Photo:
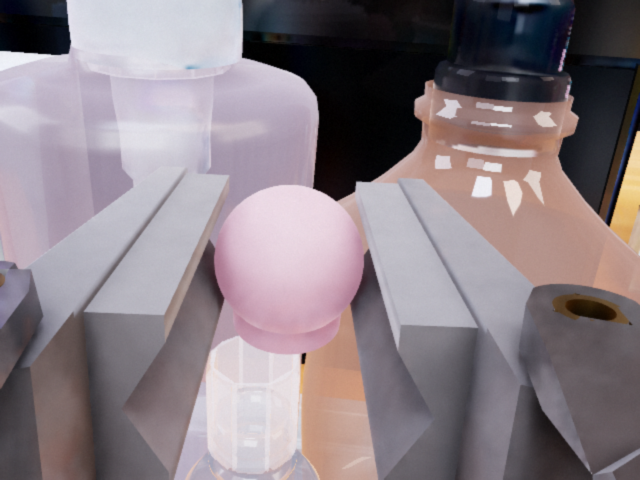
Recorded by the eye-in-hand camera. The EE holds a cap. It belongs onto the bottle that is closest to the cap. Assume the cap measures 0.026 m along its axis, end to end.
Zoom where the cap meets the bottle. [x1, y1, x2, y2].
[120, 80, 470, 430]
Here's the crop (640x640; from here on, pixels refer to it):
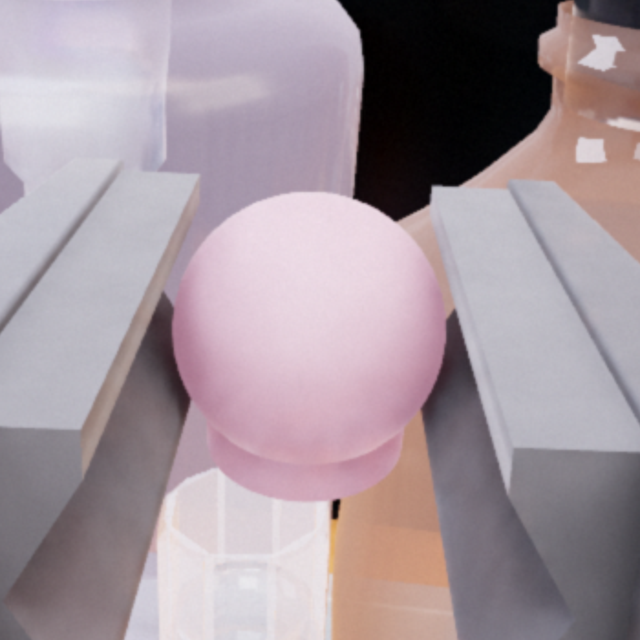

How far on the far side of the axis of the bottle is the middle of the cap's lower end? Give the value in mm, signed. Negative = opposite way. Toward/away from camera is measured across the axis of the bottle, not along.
-3

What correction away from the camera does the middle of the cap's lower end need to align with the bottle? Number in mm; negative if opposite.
3

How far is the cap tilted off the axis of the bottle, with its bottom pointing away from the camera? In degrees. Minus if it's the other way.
5

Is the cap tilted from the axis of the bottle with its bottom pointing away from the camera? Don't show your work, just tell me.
Yes
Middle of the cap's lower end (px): (304, 439)
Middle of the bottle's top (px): (246, 509)
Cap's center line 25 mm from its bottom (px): (315, 213)
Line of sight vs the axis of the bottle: 54 degrees
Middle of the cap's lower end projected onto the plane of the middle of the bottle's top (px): (301, 526)
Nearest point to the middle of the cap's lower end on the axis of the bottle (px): (247, 422)
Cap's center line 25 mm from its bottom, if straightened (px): (314, 203)
